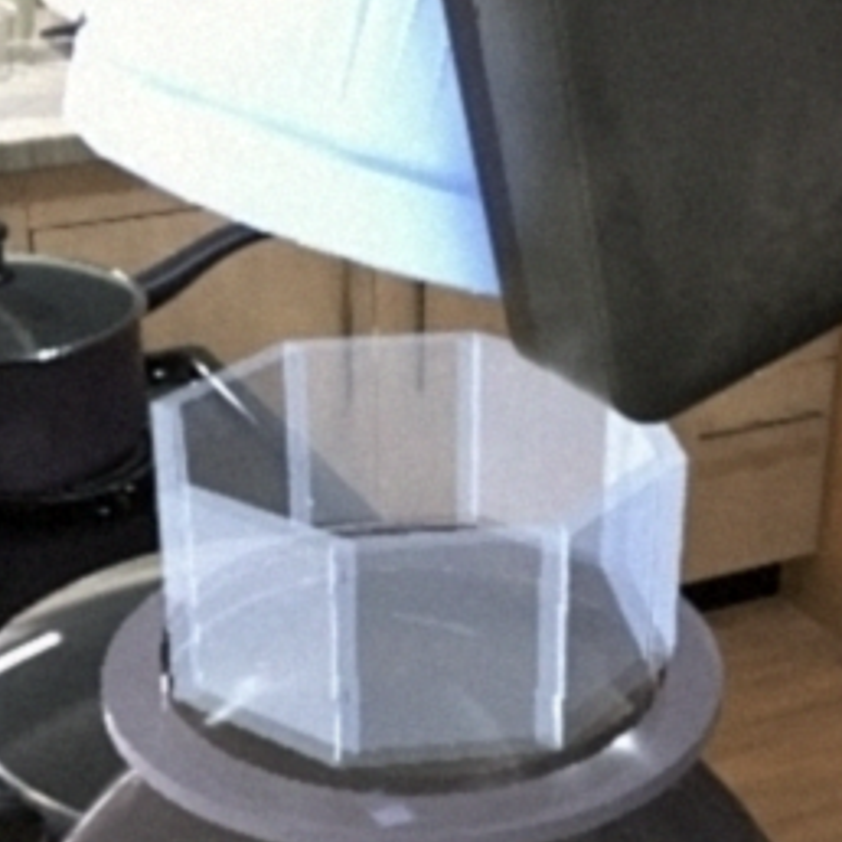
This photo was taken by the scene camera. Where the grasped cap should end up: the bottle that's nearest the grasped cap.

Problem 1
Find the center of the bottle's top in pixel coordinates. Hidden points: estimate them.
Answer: (410, 428)

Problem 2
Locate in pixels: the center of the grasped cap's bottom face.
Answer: (429, 200)

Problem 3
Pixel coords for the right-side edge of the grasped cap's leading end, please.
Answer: (773, 290)

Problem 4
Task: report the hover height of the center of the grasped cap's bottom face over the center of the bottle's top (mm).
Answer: 12.5 mm

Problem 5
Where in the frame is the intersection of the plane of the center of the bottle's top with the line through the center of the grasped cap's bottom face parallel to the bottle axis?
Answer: (430, 457)

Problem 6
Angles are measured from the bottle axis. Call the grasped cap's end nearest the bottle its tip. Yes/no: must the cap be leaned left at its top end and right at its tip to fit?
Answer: yes

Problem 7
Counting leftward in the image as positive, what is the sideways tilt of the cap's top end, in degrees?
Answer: -15°

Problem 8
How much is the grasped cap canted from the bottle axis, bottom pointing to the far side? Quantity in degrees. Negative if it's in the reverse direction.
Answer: -6

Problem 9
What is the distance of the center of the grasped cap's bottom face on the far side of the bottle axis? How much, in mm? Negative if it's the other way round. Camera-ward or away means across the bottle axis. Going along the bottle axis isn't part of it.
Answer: -3.5

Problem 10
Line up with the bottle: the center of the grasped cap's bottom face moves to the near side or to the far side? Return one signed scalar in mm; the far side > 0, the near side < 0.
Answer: 3.5
